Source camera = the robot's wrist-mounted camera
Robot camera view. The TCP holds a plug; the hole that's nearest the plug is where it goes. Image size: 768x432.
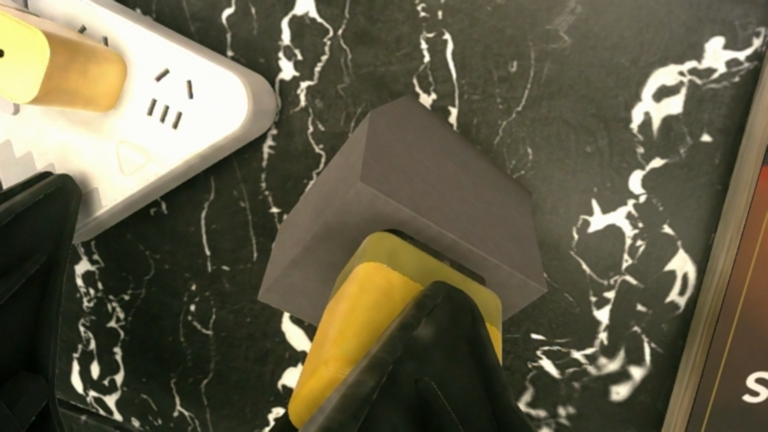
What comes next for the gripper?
Tilt the plug's rear end 7° right and 7° away from the camera, pivoting on its leading end. Twist it 6° clockwise, as seen from its rear end. Move the plug 0.3 cm left and 1.5 cm away from the camera. Then push it straight in.
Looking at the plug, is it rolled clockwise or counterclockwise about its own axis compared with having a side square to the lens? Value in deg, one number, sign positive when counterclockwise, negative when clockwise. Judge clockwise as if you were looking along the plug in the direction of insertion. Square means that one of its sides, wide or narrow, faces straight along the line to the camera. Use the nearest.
-24
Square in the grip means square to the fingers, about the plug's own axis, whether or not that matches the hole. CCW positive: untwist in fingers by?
-8°
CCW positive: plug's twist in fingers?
+8°
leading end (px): (425, 254)
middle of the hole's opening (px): (416, 277)
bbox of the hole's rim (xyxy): [338, 222, 494, 323]
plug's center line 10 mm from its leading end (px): (421, 275)
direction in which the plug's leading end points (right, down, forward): [0.18, -0.55, 0.81]
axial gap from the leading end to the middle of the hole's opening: 0.4 cm
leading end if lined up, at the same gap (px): (415, 287)
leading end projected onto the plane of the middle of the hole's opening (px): (425, 243)
